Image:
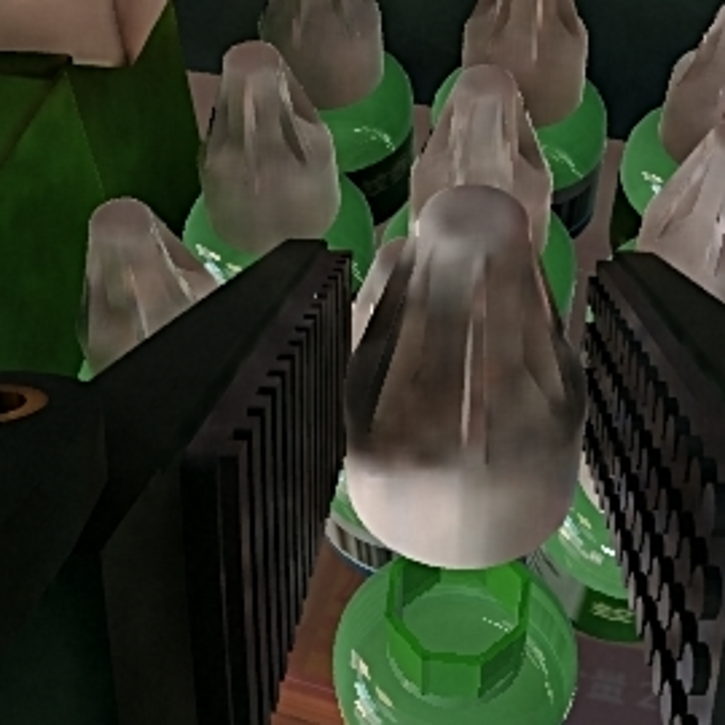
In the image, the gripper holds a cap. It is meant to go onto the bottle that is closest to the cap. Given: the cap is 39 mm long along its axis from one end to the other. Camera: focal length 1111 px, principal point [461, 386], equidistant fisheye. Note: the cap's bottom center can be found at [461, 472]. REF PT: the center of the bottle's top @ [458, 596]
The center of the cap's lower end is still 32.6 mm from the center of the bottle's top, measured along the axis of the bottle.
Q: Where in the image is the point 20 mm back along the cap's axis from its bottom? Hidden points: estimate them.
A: [468, 355]

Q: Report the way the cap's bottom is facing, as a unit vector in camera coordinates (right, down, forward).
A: [-0.03, 0.66, 0.75]

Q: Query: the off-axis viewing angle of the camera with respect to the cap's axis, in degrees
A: 37.2

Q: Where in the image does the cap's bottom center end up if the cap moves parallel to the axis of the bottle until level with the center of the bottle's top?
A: [456, 582]

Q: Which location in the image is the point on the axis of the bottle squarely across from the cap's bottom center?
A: [463, 489]

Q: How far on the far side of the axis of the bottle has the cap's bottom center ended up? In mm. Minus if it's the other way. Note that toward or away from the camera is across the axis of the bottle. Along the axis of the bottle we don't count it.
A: 2

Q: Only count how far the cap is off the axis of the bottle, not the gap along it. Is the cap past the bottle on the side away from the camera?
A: Yes

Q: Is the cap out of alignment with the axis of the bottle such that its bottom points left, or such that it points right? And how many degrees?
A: 0.3° left

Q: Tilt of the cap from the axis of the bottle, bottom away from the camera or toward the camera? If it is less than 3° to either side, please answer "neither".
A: Toward

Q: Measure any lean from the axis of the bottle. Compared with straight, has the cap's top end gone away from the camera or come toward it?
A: Away
